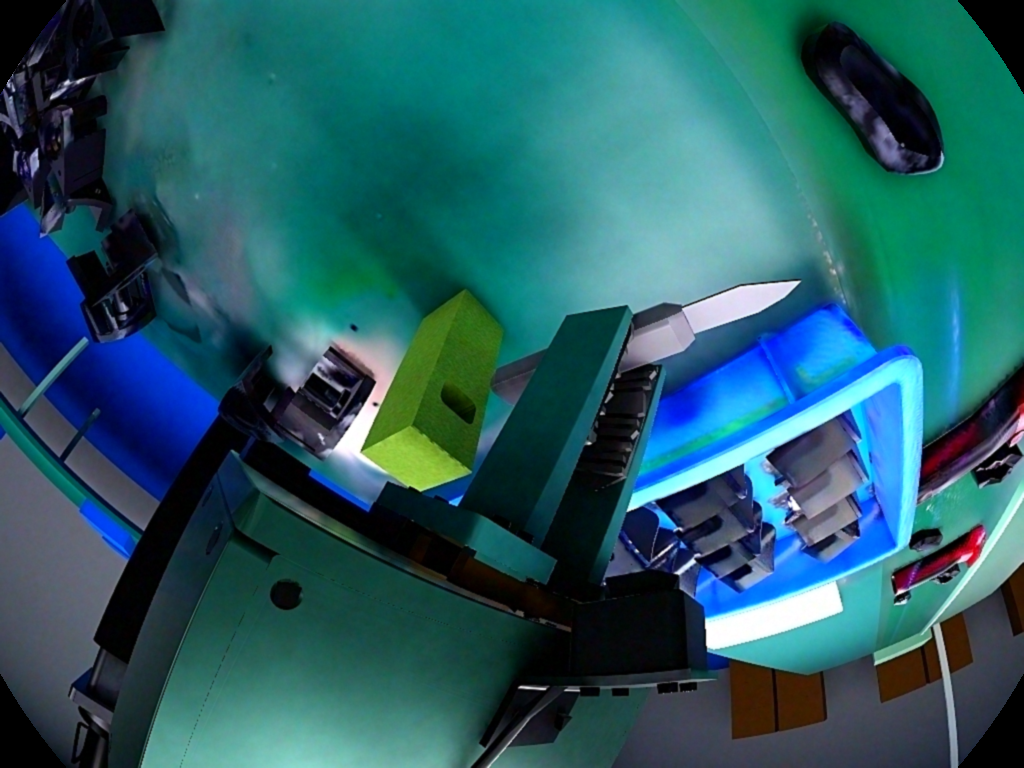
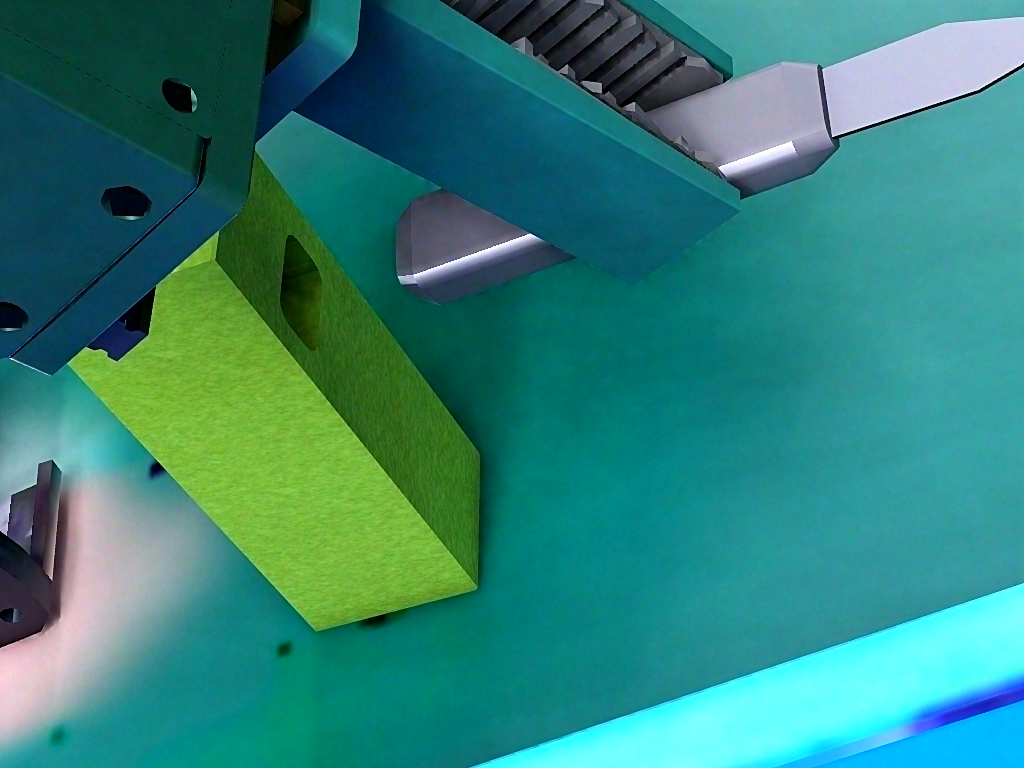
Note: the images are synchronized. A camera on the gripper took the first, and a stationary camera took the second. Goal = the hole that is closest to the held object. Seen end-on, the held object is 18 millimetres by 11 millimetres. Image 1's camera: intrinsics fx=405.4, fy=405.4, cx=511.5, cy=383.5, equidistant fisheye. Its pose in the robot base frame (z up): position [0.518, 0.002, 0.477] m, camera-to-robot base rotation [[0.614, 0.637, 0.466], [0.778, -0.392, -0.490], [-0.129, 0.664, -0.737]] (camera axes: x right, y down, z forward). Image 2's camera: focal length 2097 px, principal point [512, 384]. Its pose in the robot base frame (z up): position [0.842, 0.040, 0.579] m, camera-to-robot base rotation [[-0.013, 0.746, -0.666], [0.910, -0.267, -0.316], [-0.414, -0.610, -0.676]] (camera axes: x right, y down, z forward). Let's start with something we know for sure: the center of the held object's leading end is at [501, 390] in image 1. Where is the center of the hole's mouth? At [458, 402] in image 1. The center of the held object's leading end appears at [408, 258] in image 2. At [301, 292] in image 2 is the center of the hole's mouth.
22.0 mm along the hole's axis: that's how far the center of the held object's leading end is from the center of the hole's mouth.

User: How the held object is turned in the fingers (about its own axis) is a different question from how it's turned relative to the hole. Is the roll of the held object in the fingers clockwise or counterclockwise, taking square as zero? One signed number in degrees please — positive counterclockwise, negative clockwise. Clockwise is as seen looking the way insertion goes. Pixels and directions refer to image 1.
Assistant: 7
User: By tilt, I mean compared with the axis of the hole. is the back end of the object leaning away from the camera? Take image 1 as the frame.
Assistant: no
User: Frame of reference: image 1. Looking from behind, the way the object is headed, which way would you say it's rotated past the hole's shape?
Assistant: Counterclockwise.
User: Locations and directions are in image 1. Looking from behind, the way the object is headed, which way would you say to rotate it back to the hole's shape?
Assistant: Clockwise.
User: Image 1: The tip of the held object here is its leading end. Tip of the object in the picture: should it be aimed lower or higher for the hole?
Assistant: lower
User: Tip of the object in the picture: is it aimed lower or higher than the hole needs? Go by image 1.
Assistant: higher
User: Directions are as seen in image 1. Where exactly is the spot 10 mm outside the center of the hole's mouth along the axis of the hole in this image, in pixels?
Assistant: [476, 393]
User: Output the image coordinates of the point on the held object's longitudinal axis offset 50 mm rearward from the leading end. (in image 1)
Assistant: [617, 347]
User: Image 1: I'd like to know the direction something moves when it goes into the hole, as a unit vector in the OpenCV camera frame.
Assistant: [-0.78, 0.39, 0.49]
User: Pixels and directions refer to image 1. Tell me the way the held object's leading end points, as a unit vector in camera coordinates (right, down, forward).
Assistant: [-0.79, 0.29, 0.53]
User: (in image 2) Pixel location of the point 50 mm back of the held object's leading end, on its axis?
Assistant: [675, 162]
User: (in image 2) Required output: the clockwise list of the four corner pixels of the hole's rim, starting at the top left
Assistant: [287, 226], [323, 274], [316, 359], [278, 311]
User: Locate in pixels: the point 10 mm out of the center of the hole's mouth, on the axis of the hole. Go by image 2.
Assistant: [352, 276]
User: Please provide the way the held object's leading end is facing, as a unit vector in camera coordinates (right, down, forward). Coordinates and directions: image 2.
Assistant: [-0.87, 0.28, 0.41]
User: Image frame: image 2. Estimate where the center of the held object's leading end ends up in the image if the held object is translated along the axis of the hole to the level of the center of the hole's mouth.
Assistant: [293, 295]
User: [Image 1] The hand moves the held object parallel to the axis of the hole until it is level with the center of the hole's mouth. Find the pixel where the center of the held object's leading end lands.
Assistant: [462, 410]
